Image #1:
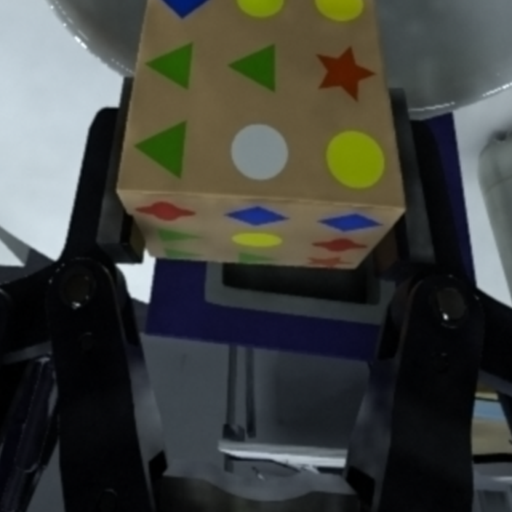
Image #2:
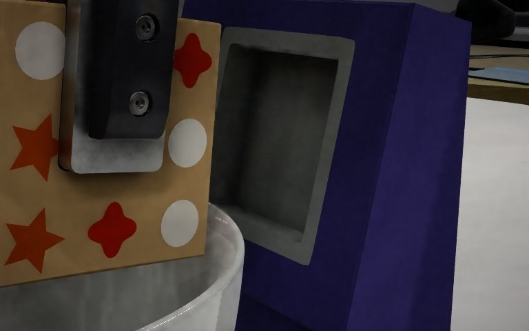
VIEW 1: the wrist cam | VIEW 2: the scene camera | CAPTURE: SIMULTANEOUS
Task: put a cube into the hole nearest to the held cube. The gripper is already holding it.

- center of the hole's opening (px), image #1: [302, 209]
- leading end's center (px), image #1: [253, 161]
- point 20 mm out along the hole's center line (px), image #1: [315, 199]
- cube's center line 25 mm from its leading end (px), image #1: [254, 125]
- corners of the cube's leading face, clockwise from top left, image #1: [171, 75], [338, 80], [357, 270], [150, 259]
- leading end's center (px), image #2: [147, 128]
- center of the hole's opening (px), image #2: [262, 135]
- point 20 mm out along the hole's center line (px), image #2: [213, 128]
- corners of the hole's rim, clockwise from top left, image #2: [229, 42], [340, 55], [301, 245], [199, 201]
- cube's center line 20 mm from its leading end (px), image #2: [78, 129]
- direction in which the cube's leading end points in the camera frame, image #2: [0.70, -0.05, 0.72]
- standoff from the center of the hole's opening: 59.7 mm
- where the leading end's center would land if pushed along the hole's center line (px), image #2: [318, 152]
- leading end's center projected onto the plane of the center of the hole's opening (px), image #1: [230, 198]

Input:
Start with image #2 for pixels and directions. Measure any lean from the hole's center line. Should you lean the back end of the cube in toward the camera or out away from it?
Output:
away

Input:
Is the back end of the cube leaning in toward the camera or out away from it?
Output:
toward

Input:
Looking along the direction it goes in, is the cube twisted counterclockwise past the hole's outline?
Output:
Yes.

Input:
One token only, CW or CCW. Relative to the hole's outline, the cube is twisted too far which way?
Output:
CCW

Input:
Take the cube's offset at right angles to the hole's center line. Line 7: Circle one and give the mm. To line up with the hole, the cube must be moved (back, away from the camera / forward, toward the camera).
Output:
Back, away from the camera, 27.9 mm

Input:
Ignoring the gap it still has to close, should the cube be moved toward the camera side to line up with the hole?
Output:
No

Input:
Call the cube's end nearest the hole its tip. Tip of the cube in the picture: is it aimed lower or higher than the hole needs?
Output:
higher

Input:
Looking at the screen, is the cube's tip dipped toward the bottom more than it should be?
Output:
No

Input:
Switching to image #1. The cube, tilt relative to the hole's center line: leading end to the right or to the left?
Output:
right

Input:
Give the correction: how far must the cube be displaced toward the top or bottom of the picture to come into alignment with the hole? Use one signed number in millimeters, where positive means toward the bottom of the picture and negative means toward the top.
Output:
+3.4 mm
